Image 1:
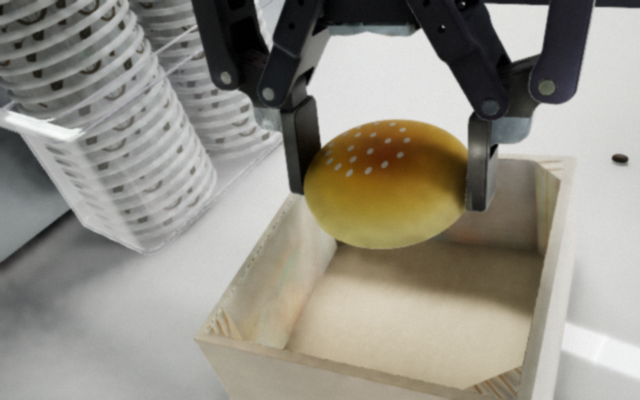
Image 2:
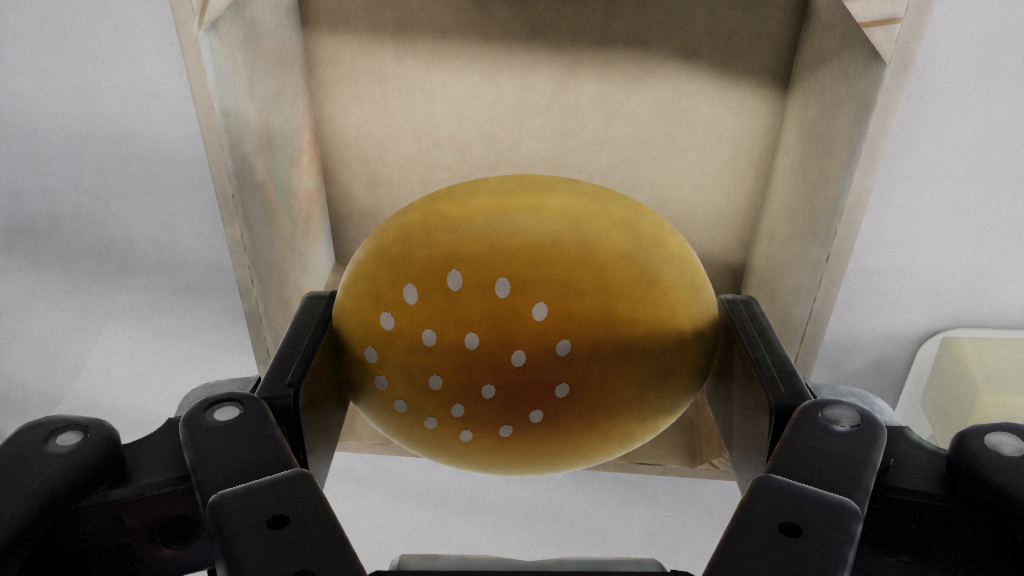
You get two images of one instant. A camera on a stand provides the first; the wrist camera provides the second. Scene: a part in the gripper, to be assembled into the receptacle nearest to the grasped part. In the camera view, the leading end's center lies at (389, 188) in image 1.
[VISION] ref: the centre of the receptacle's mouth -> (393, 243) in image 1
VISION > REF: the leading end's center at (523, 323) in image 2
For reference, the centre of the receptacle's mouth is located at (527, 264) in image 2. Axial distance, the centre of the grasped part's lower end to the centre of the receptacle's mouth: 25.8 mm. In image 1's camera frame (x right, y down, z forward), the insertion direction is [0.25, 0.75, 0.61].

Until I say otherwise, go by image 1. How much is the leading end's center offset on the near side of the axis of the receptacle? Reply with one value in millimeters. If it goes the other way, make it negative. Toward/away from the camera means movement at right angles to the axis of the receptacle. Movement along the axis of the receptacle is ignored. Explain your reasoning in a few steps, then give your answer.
Image 1: leading end at (389, 188), receptacle at (393, 243)
Image 2: leading end at (523, 323), receptacle at (527, 264)
Let g be the gap along the axis, d the offset away from image 1's camera, and s the offset to the right in image 1
s ≈ 3.6 mm
In image 1 it looks 22.3 mm out along the axis: 0.73 g + 0.69 d - 0.01 s = 22.3
In image 2 it looks 10.8 mm out along the axis: 0.61 g - 0.68 d - 0.41 s = 10.8
Solving: g = 25.8 mm, d = 5.1 mm
So: -5.1
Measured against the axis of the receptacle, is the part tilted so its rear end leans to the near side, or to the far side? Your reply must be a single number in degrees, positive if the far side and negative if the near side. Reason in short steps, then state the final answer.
If it were straight, the part would be seen about 52° from end-on
It's seen about 47° from end-on
Its rear end leans 52 - 47 = 5° to the near side, so its leading end points to the far side
So: -5
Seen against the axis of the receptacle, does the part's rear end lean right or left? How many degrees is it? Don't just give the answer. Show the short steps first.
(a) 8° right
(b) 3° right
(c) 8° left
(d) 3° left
Leading end at (389, 188)
10 mm back along its center line: (386, 170)
If it were straight, that would be at (384, 169)
The difference has a component of 1.3 px right
At about 2.52 px/mm, that's 1.3 / 2.52 = 0.5 mm
Its rear end leans asin(0.5 / 10) = 3° that way, so its leading end points left
So: b
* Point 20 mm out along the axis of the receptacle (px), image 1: (385, 208)
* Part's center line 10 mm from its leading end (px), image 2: (524, 362)
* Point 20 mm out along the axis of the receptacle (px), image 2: (520, 326)
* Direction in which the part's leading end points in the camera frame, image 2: [0.00, -0.66, 0.75]
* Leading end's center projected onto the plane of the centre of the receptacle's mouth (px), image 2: (532, 241)
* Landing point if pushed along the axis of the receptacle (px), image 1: (400, 233)
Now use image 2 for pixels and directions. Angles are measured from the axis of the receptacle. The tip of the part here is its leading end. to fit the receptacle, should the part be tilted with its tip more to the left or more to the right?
right
